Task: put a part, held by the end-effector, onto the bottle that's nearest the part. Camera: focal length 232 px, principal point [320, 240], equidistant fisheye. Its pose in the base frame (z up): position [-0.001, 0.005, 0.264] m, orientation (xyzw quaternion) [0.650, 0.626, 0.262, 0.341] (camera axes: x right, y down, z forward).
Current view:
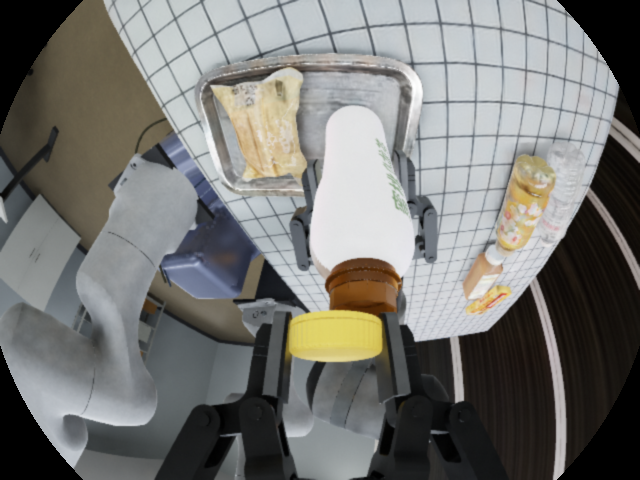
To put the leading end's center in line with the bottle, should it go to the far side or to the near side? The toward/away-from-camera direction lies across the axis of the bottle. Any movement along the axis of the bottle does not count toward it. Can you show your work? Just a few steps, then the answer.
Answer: Leading end at [335, 325], bottle at [363, 314]
Gap along the axis ≈ 9.8 mm
Pushed straight on, it lands at [336, 305]
Its miss has a component of 8.8 px to the near side
Scale that way ≈ 0.79 px/mm
Offset = 8.8 / 0.79 = 11.1 mm
=> Far side

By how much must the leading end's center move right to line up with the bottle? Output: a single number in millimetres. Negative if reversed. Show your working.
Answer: Leading end at [335, 325], bottle at [363, 314]
Gap along the axis ≈ 9.8 mm
Pushed straight on, it lands at [336, 305]
Its miss has a component of 26.9 px left
Scale that way ≈ 2.11 px/mm
Offset = 26.9 / 2.11 = 12.7 mm
=> 12.7

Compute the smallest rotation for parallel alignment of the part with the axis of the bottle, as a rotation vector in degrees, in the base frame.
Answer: [3, -2, 0]

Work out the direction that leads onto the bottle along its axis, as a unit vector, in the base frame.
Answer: [0.00, 0.00, -1.00]

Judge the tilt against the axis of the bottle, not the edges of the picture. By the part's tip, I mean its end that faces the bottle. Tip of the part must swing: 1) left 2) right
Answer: 2

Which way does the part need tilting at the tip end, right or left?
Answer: Right

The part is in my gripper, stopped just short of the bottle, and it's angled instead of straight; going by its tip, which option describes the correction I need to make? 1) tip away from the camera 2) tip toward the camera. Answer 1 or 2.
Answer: 1

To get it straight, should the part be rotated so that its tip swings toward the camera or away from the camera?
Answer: Away from the camera
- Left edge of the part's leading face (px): [290, 325]
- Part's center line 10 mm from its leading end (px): [335, 347]
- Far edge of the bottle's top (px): [361, 325]
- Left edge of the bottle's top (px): [329, 313]
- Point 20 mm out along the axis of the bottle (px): [363, 353]
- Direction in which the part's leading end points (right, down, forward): [0.03, -0.79, 0.61]
